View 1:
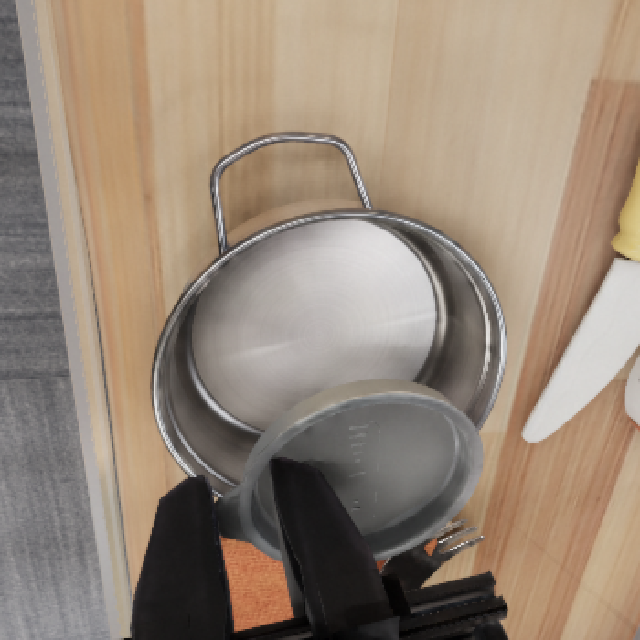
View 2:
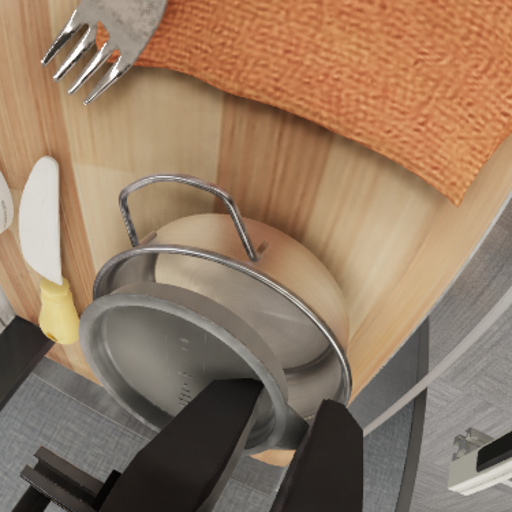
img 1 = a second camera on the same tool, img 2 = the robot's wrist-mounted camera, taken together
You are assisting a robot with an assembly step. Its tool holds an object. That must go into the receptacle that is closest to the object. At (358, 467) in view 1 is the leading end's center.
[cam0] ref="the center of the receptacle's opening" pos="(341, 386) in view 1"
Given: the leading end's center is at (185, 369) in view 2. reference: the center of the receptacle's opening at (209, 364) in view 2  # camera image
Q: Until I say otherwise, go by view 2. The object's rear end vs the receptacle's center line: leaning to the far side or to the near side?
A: near side
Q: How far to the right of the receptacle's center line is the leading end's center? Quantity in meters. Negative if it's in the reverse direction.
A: -0.006
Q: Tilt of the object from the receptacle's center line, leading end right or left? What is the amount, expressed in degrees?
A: 2° right
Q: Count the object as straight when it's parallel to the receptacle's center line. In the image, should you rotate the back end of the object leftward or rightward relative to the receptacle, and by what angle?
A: Rightward, 2°
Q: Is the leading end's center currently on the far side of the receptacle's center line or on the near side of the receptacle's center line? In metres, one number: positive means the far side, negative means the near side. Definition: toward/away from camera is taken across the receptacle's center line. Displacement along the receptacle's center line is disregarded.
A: -0.016
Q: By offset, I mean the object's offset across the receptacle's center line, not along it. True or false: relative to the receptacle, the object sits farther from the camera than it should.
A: False
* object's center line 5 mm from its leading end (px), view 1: (362, 481)
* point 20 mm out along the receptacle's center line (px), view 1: (360, 430)
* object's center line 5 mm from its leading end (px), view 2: (177, 382)
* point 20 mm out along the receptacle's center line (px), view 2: (183, 412)
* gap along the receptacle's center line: 0.014 m
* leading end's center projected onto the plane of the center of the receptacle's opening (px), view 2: (206, 334)
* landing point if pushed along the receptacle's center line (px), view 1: (345, 435)
